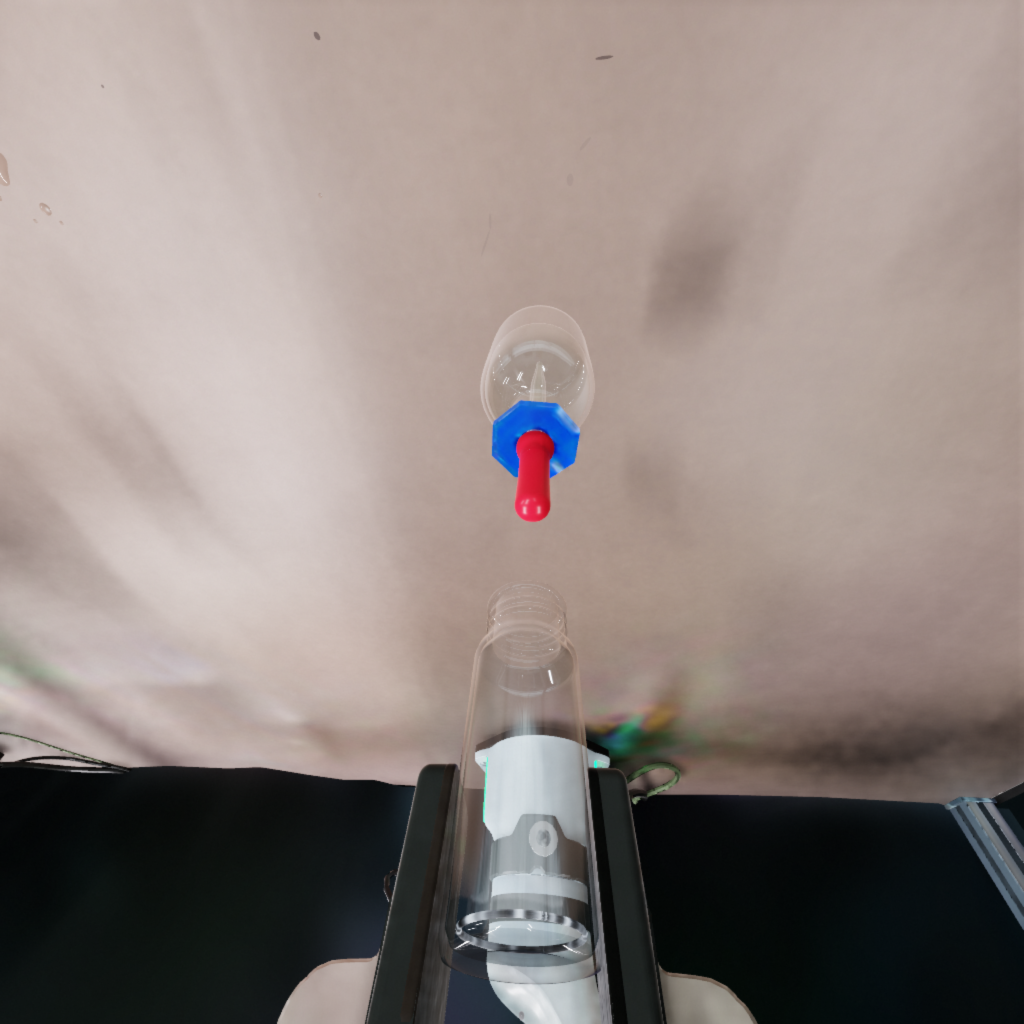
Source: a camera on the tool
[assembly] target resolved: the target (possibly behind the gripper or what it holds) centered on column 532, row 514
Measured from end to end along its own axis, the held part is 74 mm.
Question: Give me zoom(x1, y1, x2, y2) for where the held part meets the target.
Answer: zoom(320, 410, 650, 740)
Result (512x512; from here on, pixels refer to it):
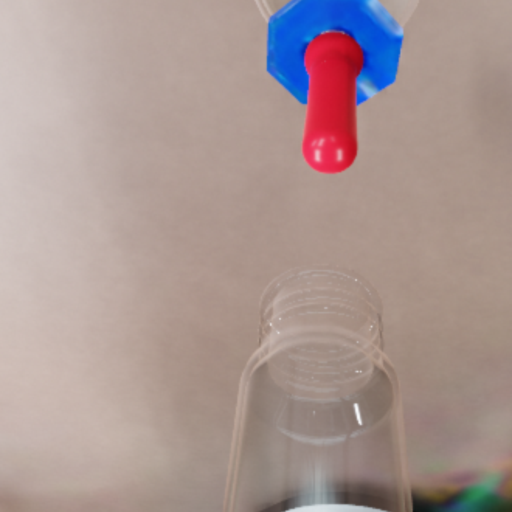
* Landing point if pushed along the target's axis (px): (327, 183)
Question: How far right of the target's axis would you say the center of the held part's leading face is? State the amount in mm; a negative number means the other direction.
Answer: -0.2
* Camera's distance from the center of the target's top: 15.0 cm
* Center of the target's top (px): (329, 162)
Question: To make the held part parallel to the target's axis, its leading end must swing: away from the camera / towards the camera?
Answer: Towards
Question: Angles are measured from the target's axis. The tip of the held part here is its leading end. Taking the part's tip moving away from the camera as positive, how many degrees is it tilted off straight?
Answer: 7°
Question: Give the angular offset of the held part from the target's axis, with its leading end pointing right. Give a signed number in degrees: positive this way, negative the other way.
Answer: -1
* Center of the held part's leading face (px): (321, 306)
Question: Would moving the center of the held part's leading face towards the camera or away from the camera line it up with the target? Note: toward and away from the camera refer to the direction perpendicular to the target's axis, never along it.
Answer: Towards
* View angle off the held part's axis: 47 degrees
